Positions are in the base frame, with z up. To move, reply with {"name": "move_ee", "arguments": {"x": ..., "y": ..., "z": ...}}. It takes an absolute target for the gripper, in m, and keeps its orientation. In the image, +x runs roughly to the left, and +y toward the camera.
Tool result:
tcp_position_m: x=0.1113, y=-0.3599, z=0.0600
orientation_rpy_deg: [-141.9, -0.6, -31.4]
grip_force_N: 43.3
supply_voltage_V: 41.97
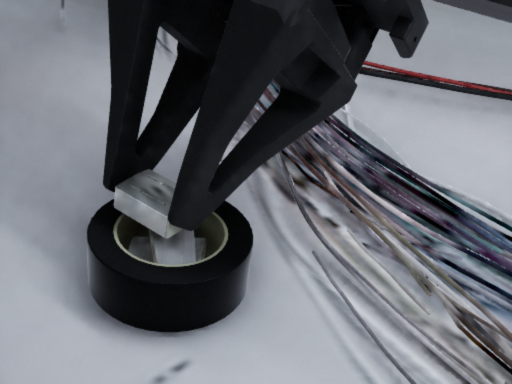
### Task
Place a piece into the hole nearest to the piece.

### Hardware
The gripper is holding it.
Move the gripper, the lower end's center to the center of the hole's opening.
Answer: {"name": "move_ee", "arguments": {"x": 0.1046, "y": -0.3560, "z": 0.0561}}
